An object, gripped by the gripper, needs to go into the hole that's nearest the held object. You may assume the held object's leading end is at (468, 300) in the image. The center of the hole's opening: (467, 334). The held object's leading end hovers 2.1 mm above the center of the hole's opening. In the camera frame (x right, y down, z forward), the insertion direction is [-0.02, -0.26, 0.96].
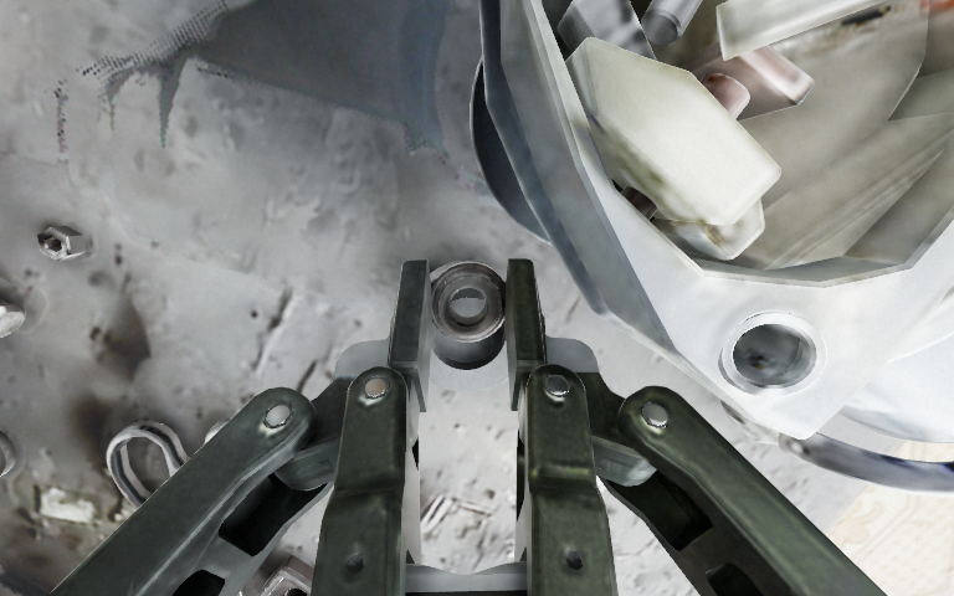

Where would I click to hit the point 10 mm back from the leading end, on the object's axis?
(468, 306)

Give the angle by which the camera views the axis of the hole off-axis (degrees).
20 degrees

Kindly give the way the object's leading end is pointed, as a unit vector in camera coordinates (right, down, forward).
[-0.02, -0.18, 0.98]

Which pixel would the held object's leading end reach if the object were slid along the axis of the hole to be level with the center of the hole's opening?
(468, 298)

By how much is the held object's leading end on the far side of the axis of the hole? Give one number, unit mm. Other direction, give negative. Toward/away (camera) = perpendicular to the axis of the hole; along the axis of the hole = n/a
-13

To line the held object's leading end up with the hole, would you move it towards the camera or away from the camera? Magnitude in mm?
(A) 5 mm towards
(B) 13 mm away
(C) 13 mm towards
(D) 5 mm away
B
